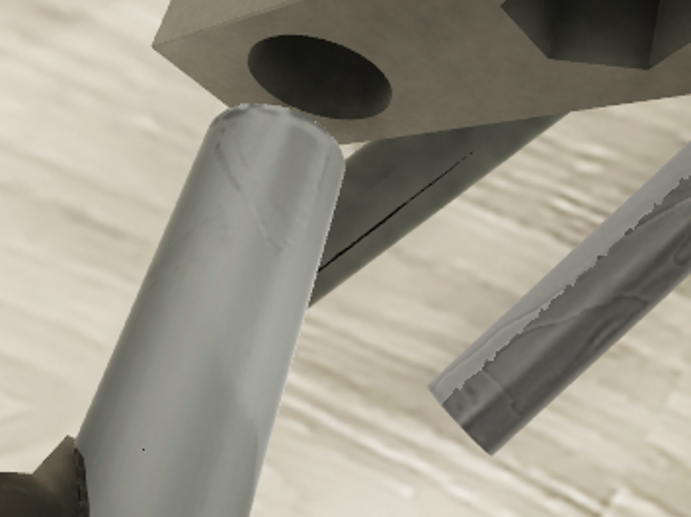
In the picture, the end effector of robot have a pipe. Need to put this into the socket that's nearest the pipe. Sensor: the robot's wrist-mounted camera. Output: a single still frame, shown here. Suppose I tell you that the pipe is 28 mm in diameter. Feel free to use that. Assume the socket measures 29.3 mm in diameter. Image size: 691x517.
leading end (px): [274, 153]
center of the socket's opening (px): [318, 79]
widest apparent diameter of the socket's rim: 150 px
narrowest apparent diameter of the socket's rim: 74 px
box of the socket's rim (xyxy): [247, 34, 392, 119]
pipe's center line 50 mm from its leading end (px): [196, 377]
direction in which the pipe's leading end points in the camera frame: [0.31, -0.71, 0.63]
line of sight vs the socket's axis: 60°
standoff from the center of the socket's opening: 15.4 mm
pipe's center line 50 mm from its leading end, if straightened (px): [187, 401]
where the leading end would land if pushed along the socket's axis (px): [297, 88]

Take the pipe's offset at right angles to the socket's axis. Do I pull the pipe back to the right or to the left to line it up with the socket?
right

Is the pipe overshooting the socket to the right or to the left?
left

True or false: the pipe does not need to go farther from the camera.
True

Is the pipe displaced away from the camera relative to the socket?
Yes

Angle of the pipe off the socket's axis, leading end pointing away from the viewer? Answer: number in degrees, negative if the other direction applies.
16

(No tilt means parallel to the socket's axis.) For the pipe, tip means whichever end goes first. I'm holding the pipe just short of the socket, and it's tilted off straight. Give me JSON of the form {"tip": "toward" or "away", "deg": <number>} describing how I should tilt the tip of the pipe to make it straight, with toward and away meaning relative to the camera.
{"tip": "toward", "deg": 16}
